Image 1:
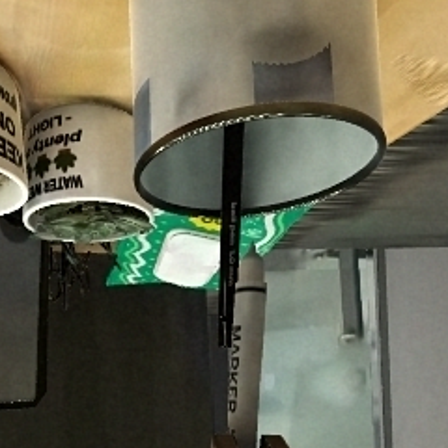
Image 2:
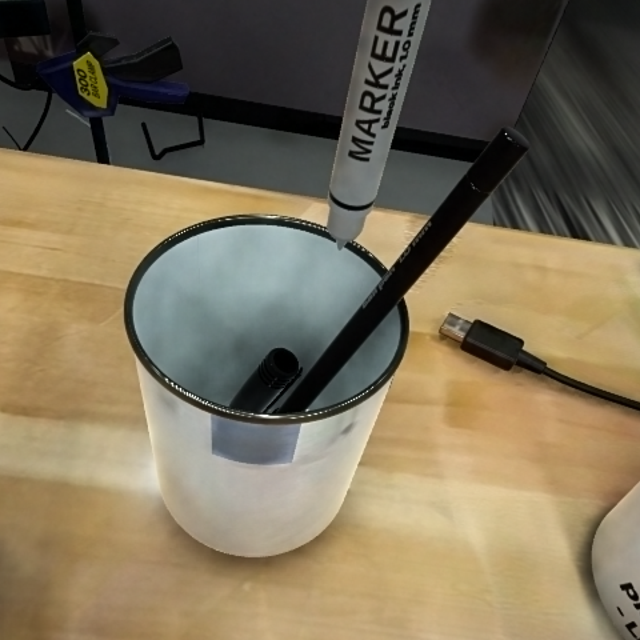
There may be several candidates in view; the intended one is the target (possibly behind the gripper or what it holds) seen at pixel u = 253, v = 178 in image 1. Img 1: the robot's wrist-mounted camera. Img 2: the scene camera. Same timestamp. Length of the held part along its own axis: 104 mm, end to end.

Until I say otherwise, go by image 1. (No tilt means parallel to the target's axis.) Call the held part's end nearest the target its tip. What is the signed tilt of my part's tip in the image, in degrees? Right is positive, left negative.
5°
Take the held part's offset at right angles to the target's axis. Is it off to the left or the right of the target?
left
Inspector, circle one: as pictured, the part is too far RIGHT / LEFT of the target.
Left
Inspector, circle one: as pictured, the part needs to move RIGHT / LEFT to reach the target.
Right
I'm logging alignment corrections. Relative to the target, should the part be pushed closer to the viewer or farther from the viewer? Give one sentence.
It should be pushed closer to the viewer.
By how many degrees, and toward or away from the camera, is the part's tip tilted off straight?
2 degrees, away from the camera.
